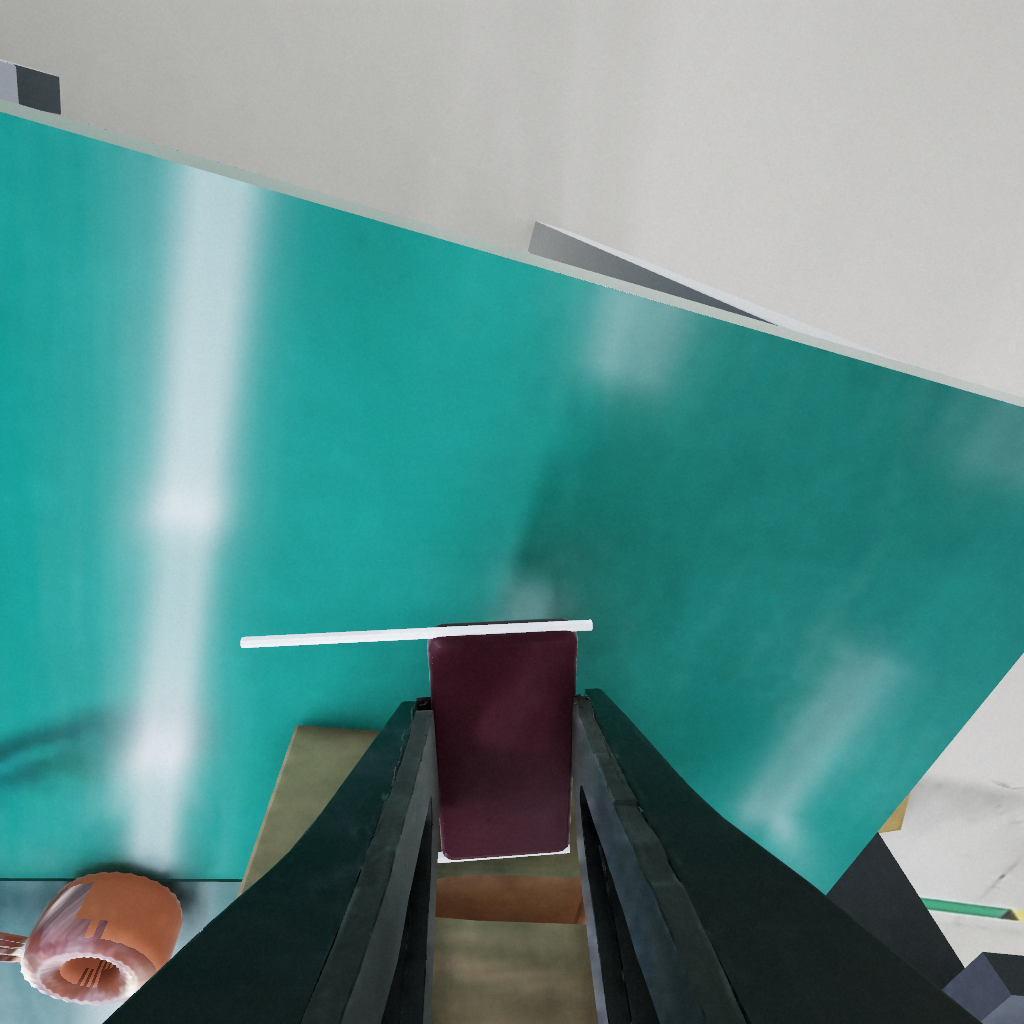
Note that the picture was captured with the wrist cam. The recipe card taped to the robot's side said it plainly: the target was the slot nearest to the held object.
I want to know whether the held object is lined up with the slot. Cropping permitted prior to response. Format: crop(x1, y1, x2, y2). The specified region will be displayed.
crop(80, 484, 620, 1024)
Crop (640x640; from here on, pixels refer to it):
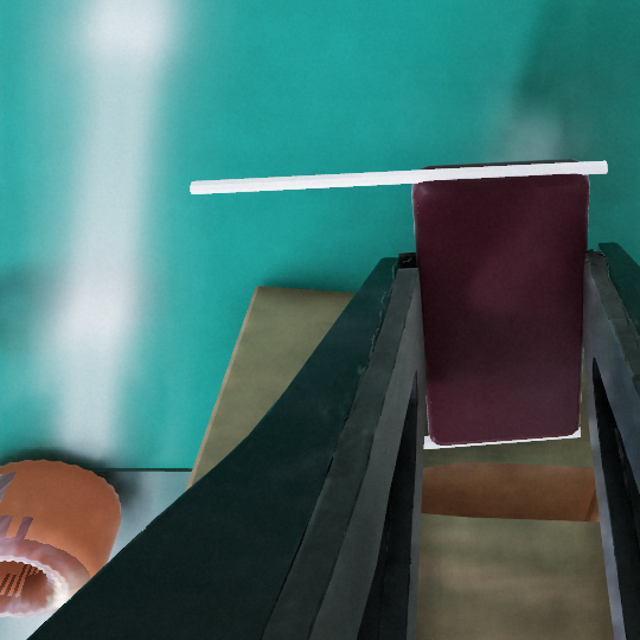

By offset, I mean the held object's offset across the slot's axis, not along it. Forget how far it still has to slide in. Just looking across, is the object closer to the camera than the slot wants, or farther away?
closer

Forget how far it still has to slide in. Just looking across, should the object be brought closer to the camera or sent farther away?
farther away

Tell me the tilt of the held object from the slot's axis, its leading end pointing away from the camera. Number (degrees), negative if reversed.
-8

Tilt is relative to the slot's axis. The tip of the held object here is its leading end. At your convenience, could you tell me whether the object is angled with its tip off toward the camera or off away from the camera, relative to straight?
Toward

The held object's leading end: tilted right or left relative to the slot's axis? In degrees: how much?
right, 10°
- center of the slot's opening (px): (458, 488)
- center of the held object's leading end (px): (423, 445)
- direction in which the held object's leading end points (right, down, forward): [0.02, 0.95, 0.31]
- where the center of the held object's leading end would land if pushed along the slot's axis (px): (416, 494)
